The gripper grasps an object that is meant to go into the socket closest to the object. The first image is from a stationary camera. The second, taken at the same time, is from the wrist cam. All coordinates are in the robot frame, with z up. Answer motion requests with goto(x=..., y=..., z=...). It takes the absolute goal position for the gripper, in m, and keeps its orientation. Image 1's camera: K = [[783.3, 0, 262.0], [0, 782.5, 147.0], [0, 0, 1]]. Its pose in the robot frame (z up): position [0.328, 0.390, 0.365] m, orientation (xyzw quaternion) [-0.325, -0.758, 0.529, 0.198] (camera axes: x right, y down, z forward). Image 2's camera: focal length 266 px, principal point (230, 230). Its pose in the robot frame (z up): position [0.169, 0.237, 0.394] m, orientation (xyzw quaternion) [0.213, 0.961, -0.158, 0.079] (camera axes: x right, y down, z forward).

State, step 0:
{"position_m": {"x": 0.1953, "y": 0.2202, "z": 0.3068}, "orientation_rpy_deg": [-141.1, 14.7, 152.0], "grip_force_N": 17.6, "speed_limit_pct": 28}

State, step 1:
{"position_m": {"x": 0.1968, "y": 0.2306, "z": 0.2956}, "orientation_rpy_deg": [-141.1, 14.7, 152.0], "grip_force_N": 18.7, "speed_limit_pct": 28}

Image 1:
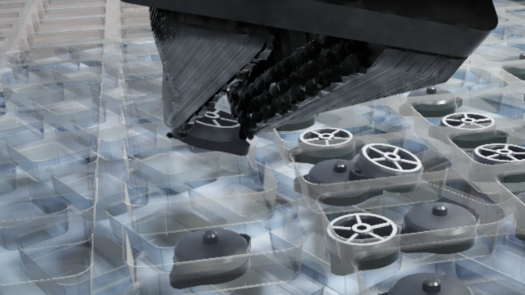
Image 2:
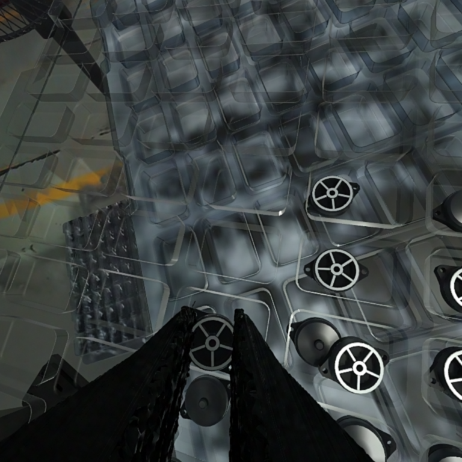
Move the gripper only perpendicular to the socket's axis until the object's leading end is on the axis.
goto(x=0.1963, y=0.2256, z=0.2956)
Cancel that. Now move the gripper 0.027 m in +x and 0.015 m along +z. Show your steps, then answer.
Now at {"x": 0.1968, "y": 0.2306, "z": 0.2956}
Move by {"x": 0.0270, "y": 0.0000, "z": 0.0150}
x: 0.1968 + 0.0270 = 0.2238
y: 0.2306 + 0.0000 = 0.2306
z: 0.2956 + 0.0150 = 0.3106
=> goto(x=0.2238, y=0.2306, z=0.3106)
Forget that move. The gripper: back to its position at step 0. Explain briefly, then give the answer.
Now at {"x": 0.1968, "y": 0.2306, "z": 0.2956}
Move by {"x": -0.0015, "y": -0.0104, "z": 0.0112}
x: 0.1968 - 0.0015 = 0.1953
y: 0.2306 - 0.0104 = 0.2202
z: 0.2956 + 0.0112 = 0.3068
=> goto(x=0.1953, y=0.2202, z=0.3068)
